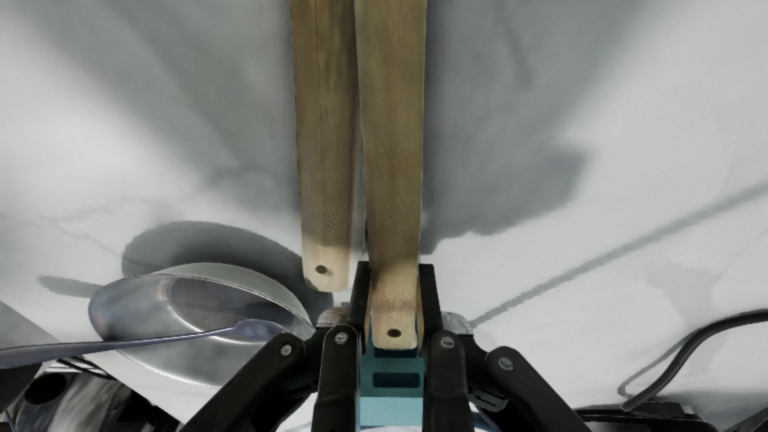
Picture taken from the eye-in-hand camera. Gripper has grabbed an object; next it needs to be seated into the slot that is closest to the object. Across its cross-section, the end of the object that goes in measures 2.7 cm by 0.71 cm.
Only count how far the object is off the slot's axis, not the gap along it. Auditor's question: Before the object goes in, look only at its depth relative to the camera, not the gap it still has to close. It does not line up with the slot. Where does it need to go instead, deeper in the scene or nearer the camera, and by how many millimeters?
Nearer the camera, 2 mm

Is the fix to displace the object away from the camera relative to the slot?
No

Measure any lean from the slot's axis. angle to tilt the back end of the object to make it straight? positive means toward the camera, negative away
+2°

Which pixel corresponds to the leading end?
(395, 346)

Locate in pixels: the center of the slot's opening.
(395, 351)

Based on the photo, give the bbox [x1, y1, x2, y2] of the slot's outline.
[372, 344, 418, 357]

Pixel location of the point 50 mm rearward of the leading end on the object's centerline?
(395, 292)

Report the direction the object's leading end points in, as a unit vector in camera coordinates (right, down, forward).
[0.02, 0.83, 0.56]

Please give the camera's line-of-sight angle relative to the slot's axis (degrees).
27°

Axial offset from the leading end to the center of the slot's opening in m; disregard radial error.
0.003 m

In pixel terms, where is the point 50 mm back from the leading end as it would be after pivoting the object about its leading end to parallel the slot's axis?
(395, 295)

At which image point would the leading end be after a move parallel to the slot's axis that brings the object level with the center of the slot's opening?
(395, 348)
